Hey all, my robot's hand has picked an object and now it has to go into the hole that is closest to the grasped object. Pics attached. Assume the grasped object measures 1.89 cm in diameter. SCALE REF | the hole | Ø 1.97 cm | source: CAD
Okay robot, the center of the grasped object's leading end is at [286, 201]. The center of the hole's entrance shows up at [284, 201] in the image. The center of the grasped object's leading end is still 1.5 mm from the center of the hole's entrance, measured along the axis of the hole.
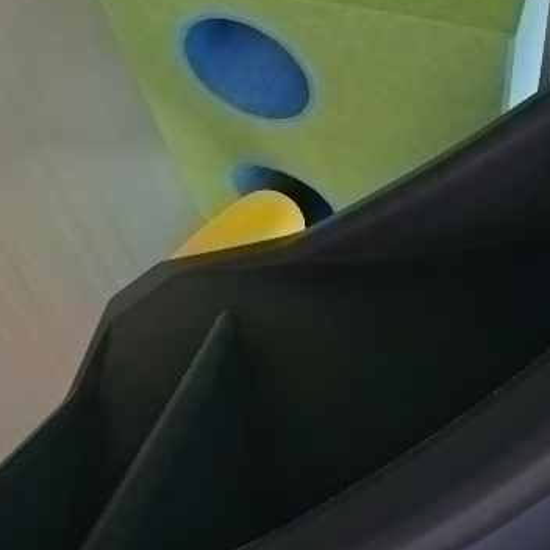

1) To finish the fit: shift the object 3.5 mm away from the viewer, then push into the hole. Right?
Not yet. Tilt the object's back end 7° to the right, pivoting on its leading end. Then make that move, and slide it straight in.
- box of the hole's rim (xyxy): [235, 166, 335, 233]
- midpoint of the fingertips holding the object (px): [182, 319]
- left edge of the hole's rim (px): [235, 175]
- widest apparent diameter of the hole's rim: 111 px
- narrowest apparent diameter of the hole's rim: 48 px
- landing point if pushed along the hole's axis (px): [289, 194]
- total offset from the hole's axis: 3.5 mm
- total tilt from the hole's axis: 7°
